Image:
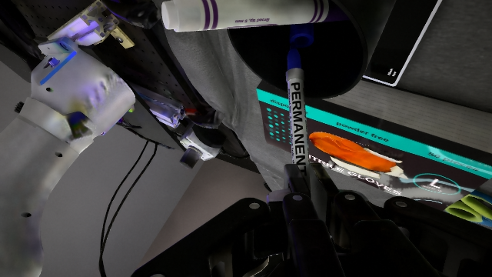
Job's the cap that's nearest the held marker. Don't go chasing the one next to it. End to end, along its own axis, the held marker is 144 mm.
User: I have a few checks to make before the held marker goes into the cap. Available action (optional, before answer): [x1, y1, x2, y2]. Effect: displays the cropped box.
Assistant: [250, 0, 350, 100]
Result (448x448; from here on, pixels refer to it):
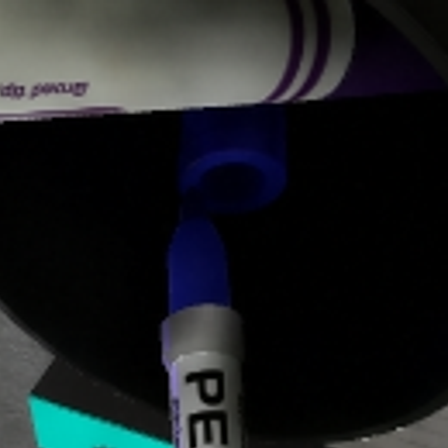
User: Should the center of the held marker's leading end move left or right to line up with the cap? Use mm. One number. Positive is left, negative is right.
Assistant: -5.9
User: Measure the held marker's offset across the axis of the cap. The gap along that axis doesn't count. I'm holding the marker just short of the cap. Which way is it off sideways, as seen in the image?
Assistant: Left.
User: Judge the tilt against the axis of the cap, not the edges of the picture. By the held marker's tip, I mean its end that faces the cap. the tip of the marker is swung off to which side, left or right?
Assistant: left
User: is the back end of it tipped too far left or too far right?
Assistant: right
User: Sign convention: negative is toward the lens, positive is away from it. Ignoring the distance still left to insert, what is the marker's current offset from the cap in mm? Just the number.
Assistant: -1.6
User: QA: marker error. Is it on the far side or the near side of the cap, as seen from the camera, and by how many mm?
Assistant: Near side, 1.6 mm
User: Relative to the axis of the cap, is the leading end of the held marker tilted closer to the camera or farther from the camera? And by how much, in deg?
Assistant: 0 degrees
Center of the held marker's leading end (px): (191,189)
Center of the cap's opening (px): (232,183)
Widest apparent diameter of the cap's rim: 65 px
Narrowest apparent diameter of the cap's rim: 39 px
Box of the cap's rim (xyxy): [199, 164, 264, 202]
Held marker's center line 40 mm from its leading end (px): (208,434)
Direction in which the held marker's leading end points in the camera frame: [-0.01, -0.95, 0.31]
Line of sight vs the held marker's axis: 55 degrees
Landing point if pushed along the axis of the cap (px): (192,178)
